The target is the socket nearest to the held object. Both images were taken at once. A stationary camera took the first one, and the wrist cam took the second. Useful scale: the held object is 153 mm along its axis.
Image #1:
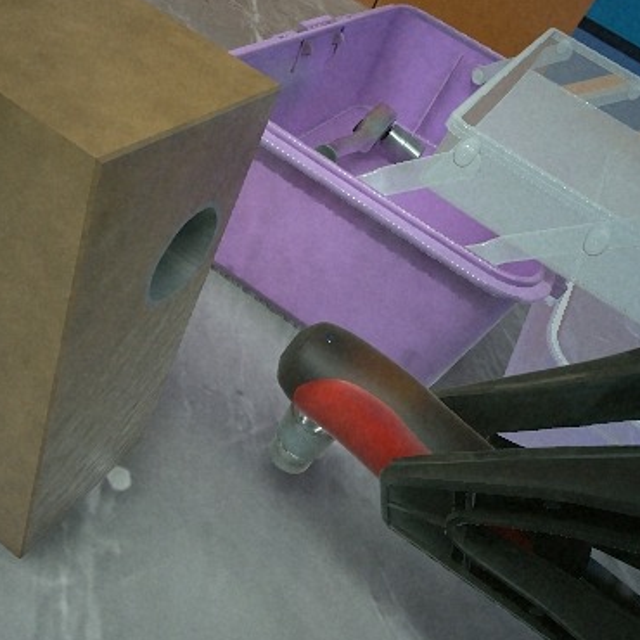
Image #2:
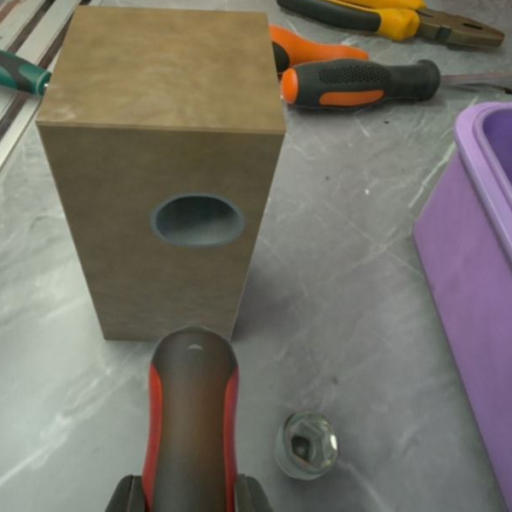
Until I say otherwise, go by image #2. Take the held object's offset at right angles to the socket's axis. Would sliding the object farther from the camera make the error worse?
Yes
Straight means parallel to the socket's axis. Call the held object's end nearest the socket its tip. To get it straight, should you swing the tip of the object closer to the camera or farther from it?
farther
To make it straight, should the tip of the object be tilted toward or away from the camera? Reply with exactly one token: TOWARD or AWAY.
AWAY
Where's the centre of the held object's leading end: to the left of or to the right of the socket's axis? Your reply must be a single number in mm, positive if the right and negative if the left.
-0.2
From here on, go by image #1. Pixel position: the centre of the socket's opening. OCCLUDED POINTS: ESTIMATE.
(184, 255)
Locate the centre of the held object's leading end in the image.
(291, 341)
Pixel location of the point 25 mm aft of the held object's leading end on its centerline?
(387, 421)
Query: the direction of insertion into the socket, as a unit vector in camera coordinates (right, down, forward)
[-0.80, -0.57, 0.16]
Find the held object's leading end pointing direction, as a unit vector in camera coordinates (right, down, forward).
[-0.76, -0.64, 0.11]
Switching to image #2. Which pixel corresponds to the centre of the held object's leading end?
(195, 330)
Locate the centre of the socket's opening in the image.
(197, 222)
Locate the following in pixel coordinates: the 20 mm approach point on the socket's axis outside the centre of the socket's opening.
(196, 290)
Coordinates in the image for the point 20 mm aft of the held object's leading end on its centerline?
(191, 427)
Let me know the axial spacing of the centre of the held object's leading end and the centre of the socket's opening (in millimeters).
28.9
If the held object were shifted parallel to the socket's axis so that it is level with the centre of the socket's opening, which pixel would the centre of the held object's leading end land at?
(197, 227)
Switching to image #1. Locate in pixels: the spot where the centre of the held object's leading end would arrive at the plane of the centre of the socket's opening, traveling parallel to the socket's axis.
(181, 264)
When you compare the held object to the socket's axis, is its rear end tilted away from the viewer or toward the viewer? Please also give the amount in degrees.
3° away
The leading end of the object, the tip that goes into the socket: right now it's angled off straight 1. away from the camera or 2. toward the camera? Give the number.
2
